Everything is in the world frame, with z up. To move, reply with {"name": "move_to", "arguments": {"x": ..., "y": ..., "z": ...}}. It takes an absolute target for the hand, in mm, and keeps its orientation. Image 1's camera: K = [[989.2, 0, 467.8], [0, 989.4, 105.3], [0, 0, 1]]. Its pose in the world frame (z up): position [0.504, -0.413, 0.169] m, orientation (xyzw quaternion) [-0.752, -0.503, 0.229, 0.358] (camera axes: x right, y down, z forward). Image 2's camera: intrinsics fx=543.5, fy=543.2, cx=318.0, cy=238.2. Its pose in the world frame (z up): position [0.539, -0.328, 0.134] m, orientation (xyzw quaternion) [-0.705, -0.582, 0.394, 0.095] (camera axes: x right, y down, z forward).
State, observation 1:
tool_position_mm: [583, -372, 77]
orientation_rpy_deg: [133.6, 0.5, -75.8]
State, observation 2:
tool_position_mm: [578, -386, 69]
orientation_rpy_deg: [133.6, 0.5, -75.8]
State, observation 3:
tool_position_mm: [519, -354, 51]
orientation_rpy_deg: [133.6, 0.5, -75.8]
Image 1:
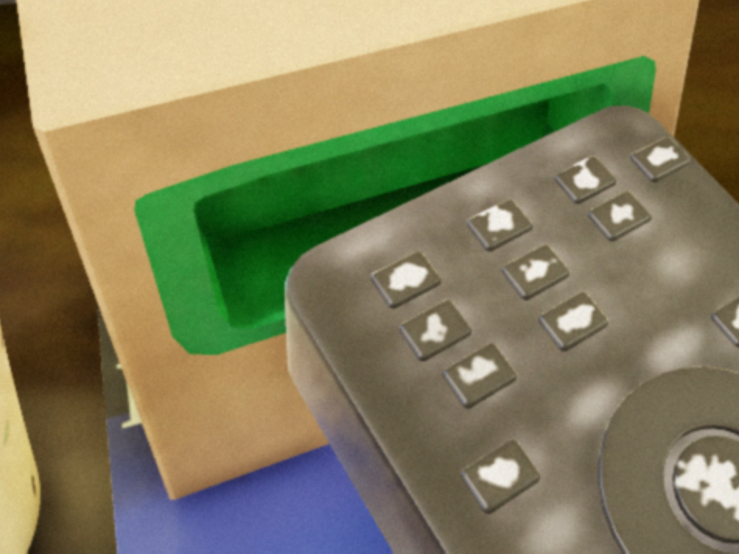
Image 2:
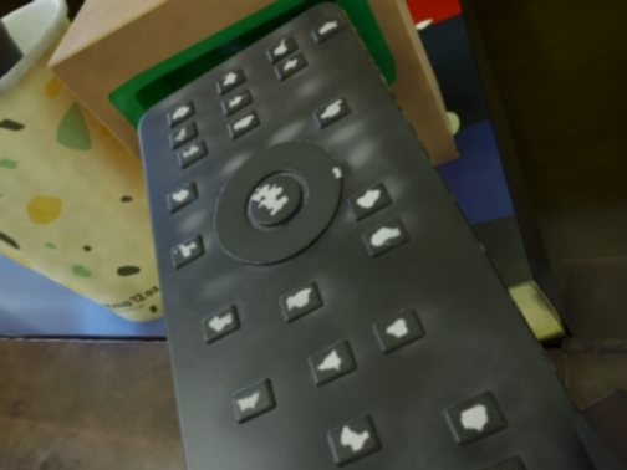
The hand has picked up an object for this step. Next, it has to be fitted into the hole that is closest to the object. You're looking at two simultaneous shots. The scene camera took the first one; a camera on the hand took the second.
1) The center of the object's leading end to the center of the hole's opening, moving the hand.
{"name": "move_to", "arguments": {"x": 512, "y": -357, "z": 48}}
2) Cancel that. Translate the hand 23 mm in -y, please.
{"name": "move_to", "arguments": {"x": 519, "y": -377, "z": 51}}
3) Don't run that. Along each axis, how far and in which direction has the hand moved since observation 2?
[-59, 32, -18]
